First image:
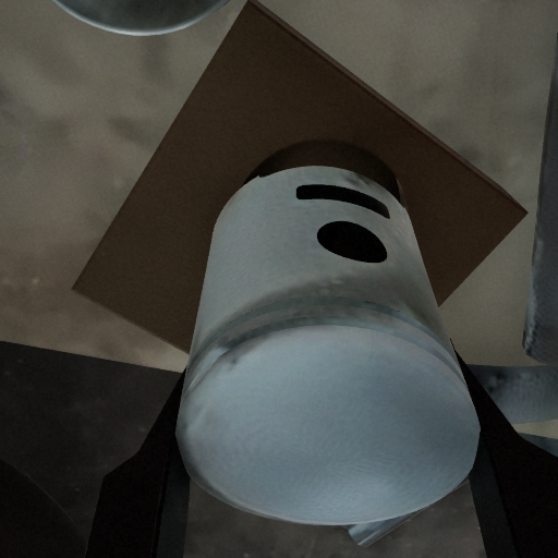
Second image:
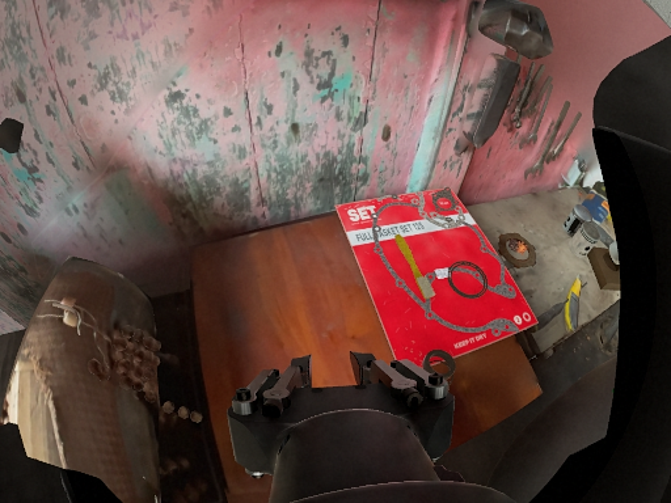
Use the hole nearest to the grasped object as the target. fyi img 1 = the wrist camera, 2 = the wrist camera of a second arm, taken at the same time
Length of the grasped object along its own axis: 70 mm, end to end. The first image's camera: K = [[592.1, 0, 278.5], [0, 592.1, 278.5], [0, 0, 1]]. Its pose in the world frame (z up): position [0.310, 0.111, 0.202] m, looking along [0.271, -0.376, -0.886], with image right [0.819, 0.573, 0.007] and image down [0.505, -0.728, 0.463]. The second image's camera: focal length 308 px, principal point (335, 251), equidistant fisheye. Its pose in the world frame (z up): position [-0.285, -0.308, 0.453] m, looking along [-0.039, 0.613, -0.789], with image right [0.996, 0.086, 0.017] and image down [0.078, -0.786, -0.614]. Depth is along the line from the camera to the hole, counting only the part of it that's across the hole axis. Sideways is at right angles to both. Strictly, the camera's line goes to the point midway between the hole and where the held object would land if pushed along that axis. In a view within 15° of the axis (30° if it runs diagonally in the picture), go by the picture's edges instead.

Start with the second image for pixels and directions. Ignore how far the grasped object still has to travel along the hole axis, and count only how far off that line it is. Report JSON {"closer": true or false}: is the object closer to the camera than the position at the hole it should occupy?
{"closer": true}
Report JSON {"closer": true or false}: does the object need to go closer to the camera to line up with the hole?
{"closer": false}
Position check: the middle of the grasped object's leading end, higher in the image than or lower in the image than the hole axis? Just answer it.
higher
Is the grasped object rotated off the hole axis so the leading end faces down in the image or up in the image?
up
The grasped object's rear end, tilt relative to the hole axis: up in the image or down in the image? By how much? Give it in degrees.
down, 10°
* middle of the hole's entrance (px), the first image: (318, 229)
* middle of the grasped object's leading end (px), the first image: (310, 251)
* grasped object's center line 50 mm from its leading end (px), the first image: (320, 386)
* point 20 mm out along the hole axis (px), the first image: (322, 255)
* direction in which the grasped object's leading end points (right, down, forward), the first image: [0.00, -0.62, 0.79]
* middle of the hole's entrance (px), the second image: (611, 261)
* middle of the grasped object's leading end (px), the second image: (615, 255)
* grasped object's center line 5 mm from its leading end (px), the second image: (616, 254)
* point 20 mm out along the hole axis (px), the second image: (615, 256)
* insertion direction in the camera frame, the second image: [-0.02, 0.61, 0.79]
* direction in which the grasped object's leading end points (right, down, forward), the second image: [-0.10, 0.48, 0.87]
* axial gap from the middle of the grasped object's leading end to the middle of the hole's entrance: 0.0247 m
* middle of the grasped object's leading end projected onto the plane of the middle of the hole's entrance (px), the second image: (609, 261)
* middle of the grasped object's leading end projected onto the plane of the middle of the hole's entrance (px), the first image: (306, 218)
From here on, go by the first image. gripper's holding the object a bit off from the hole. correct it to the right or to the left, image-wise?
to the right
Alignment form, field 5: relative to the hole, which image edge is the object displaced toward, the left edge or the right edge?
Left edge
